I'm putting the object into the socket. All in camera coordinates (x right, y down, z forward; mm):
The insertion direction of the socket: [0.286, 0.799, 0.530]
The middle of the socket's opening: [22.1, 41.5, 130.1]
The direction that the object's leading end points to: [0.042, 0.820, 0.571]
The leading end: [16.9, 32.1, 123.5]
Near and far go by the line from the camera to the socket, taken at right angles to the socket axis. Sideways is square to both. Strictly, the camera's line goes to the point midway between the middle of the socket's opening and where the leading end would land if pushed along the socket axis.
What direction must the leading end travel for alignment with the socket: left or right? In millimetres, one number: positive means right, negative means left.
1.7

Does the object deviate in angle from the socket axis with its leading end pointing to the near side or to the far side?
far side

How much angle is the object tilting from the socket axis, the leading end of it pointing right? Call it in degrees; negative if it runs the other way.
-14
